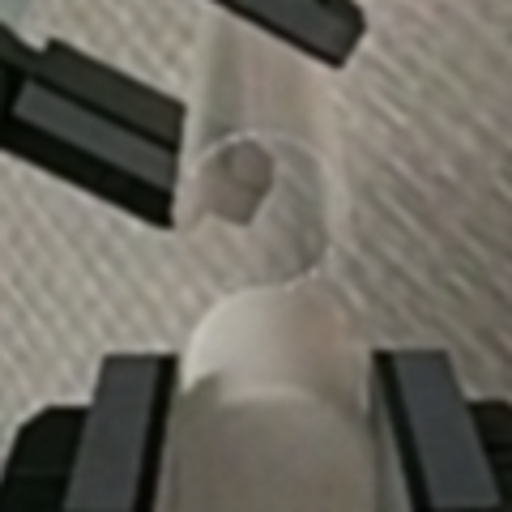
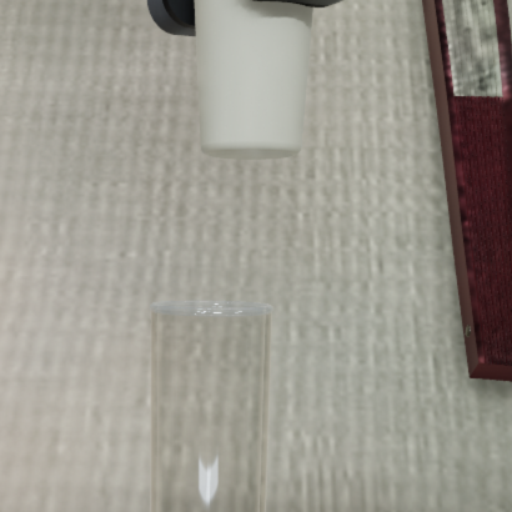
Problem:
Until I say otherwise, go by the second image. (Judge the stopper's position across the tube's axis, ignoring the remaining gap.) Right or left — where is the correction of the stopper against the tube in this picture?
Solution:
Left

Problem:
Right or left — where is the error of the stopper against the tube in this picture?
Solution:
Right

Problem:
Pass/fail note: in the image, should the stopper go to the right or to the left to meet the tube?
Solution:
To the left

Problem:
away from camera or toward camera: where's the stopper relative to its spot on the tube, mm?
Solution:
away from camera, 4.3 mm
